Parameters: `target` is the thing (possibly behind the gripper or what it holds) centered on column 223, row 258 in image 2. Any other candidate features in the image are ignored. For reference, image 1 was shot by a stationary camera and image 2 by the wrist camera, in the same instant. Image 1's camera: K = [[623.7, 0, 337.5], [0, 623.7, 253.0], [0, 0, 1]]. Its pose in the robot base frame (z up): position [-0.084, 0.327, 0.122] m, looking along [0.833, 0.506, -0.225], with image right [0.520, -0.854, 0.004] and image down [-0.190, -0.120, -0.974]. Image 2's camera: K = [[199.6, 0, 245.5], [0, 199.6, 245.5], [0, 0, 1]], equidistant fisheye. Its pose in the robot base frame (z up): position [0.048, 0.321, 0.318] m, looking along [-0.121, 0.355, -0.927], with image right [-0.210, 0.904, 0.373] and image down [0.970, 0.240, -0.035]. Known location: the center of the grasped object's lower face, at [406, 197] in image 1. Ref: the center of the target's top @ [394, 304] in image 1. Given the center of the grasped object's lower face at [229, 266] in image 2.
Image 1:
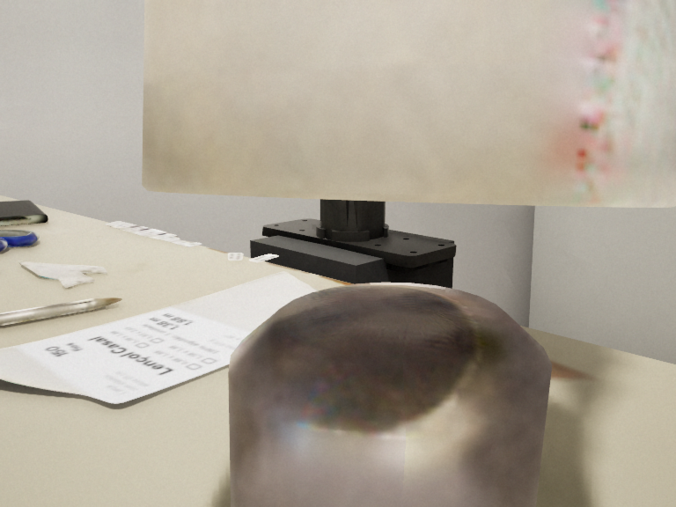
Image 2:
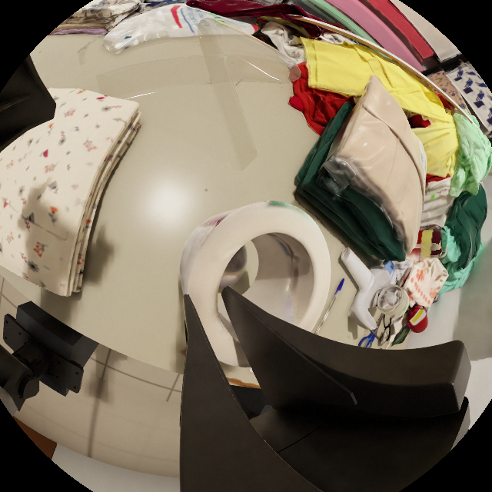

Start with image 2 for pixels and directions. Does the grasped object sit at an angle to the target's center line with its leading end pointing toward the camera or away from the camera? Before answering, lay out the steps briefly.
Leading end at [229, 266]
50 mm back along its center line: [246, 276]
If it were straight, that would be at [245, 269]
The difference has a component of 1.7 px away from the camera
At about 1.03 px/mm, that's 1.7 / 1.03 = 1.7 mm
Its tail end leans asin(1.7 / 50) = 2° that way, so its leading end points toward the camera
Final answer: Toward
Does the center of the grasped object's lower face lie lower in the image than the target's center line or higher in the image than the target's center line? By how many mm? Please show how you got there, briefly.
Leading end at [229, 266], target at [223, 258]
Gap along the axis ≈ 23.4 mm
Pushed straight on, it lands at [223, 265]
Its miss has a component of 6.8 px down in the image
Scale that way ≈ 0.8 px/mm
Offset = 6.8 / 0.8 = 8.5 mm
Final answer: Lower, 8.5 mm
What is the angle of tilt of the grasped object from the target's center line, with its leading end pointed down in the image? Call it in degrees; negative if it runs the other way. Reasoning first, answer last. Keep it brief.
Leading end at [229, 266]
50 mm back along its center line: [246, 276]
If it were straight, that would be at [245, 269]
The difference has a component of 6.7 px down in the image
At about 1.11 px/mm, that's 6.7 / 1.11 = 6.0 mm
Its tail end leans asin(6.0 / 50) = 7° that way, so its leading end points up in the image
Final answer: -7
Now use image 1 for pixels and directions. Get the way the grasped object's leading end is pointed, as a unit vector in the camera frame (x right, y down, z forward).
[-0.03, 0.99, 0.10]
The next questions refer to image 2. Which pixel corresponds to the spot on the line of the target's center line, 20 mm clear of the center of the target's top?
[228, 258]
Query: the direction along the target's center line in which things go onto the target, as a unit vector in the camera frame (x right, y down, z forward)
[-0.37, 0.03, 0.93]
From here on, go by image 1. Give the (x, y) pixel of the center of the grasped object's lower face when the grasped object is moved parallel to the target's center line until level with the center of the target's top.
[403, 293]
